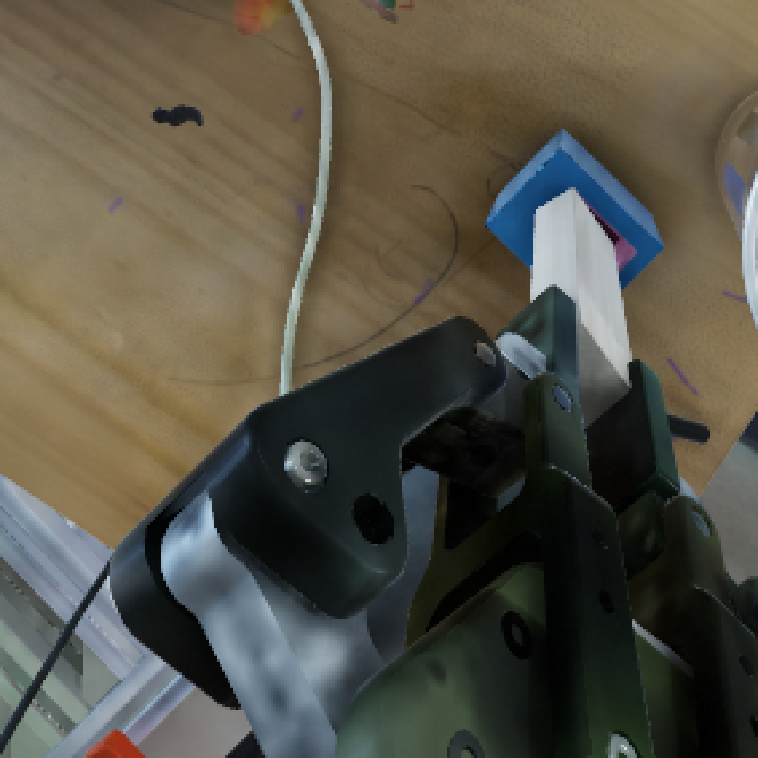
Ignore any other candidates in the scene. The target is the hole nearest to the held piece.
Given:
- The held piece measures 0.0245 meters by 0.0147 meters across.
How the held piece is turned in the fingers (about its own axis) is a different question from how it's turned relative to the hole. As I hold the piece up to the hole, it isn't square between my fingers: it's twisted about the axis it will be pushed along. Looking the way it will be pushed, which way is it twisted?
Clockwise
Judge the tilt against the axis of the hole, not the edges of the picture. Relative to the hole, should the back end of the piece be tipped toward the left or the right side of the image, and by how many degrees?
Toward the left side, 2 degrees
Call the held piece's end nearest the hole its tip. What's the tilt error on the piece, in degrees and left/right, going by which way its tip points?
2° left
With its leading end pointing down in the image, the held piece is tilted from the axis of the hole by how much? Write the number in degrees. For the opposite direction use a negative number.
-12
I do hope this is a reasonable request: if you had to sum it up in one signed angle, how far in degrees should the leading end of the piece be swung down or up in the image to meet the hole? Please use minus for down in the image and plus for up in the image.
-12°
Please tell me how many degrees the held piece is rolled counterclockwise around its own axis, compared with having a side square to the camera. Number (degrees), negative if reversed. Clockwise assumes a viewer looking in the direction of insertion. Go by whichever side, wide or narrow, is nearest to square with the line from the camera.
30
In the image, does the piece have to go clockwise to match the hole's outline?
No.
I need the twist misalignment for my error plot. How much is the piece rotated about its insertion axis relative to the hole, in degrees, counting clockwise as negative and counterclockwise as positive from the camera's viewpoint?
-13°
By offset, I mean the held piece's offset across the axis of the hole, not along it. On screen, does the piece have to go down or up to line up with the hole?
Down
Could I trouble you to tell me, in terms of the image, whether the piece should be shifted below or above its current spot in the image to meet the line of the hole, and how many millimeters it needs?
Below, 5 mm
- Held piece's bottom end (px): (574, 227)
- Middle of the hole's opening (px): (587, 240)
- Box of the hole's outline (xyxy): [541, 195, 633, 286]
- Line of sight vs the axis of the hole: 15°
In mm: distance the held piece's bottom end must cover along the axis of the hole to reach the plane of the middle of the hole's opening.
Hard to tell at this size: about 0 to 12 mm. A closer look would settle it.
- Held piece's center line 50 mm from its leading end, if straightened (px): (574, 277)
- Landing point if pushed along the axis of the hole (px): (574, 224)
